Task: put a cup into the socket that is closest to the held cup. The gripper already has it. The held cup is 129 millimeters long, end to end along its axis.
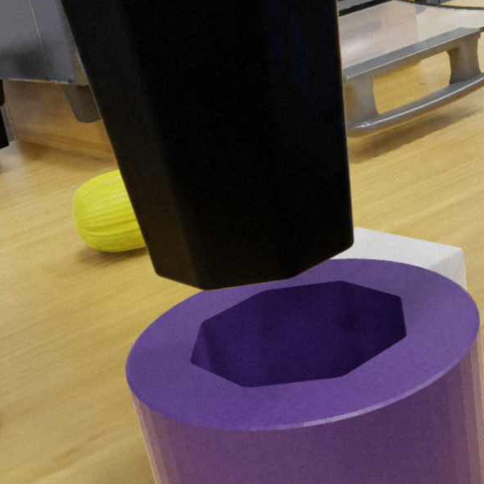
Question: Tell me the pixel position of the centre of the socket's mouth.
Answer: (298, 328)
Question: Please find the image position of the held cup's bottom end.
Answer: (256, 247)
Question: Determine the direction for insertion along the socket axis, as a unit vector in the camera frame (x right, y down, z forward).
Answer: [0.18, 0.89, 0.42]
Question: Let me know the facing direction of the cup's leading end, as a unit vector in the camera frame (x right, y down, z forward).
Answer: [0.19, 0.90, 0.40]
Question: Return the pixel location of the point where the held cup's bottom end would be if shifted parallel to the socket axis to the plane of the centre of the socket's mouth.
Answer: (277, 355)
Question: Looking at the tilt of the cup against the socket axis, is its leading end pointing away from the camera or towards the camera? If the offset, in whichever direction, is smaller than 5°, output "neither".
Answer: neither
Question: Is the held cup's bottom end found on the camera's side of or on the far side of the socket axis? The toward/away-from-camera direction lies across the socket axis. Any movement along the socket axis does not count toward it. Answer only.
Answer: Camera's side
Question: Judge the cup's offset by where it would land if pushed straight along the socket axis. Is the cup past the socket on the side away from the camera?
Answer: No
